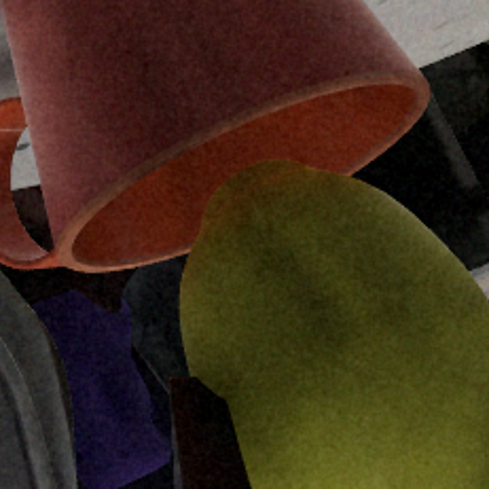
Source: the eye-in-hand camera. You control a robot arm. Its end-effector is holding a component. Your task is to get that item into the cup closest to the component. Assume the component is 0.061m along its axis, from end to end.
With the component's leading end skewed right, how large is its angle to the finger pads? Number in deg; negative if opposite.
-19

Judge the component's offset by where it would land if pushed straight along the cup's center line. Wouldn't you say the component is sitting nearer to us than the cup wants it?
Yes

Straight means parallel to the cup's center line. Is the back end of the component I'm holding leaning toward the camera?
Yes.

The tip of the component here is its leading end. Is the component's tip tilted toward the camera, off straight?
No.

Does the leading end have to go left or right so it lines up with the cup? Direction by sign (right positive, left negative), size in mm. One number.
-1

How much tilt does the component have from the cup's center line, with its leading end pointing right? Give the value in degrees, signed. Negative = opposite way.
-2

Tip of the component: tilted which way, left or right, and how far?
2° to the left

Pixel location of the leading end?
[247, 179]

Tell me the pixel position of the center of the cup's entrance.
[245, 184]

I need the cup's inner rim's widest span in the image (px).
378

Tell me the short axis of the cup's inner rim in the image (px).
94

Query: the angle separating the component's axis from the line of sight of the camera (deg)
64

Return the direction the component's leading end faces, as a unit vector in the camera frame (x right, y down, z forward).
[-0.36, -0.79, 0.49]

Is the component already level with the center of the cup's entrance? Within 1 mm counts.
Yes

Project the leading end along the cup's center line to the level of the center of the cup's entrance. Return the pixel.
[245, 175]
